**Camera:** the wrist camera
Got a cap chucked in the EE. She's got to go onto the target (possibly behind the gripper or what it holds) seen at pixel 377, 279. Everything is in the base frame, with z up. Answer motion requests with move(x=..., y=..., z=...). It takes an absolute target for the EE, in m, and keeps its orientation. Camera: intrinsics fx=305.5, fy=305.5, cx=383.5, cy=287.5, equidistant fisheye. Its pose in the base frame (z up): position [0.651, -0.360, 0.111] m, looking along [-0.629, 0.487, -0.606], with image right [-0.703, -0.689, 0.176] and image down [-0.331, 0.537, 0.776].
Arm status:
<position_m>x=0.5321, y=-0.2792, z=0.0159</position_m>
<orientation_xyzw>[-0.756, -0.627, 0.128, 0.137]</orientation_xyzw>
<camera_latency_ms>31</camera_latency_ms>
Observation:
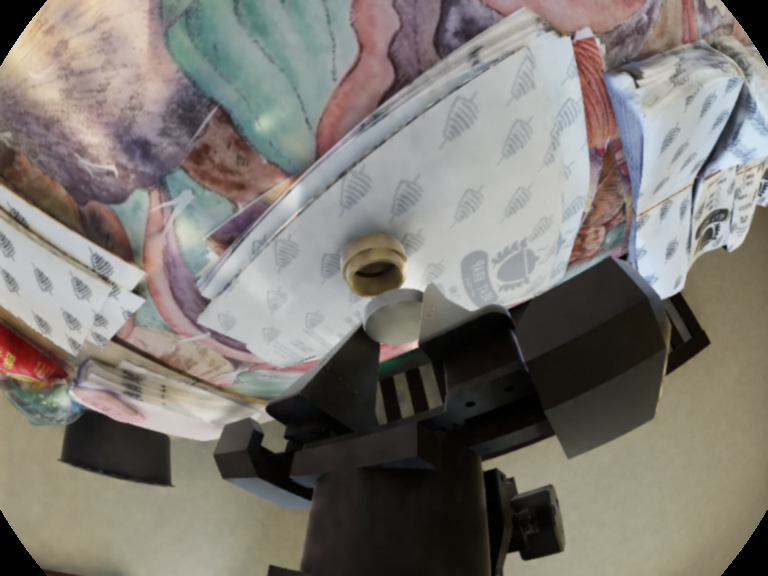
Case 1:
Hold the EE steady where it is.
move(x=0.5321, y=-0.2792, z=0.0159)
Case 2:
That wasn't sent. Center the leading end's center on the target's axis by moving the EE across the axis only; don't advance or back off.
move(x=0.5416, y=-0.2770, z=0.0159)
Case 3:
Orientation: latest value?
[-0.756, -0.627, 0.128, 0.137]
